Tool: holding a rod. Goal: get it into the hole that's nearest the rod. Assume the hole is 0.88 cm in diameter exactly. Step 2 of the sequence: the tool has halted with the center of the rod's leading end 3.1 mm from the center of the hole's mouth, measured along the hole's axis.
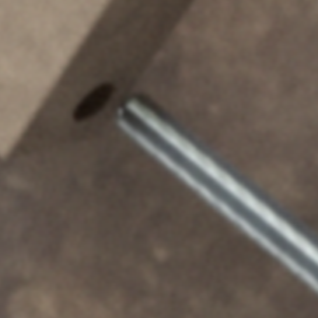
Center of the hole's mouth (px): (93, 102)
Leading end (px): (126, 107)
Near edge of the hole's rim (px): (86, 94)
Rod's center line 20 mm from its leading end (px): (214, 179)
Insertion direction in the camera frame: [-0.68, -0.71, 0.18]
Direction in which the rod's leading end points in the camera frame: [-0.75, -0.61, 0.24]
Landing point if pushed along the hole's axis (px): (114, 94)
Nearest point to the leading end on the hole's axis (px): (106, 115)
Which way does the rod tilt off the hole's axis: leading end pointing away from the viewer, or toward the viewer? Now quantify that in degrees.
4° away
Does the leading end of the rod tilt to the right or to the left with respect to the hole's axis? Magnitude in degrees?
7° left
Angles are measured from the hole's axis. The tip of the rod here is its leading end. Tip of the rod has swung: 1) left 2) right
1
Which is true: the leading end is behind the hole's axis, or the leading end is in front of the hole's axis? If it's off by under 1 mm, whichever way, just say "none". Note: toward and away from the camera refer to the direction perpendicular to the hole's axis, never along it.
Behind
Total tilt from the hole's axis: 8°
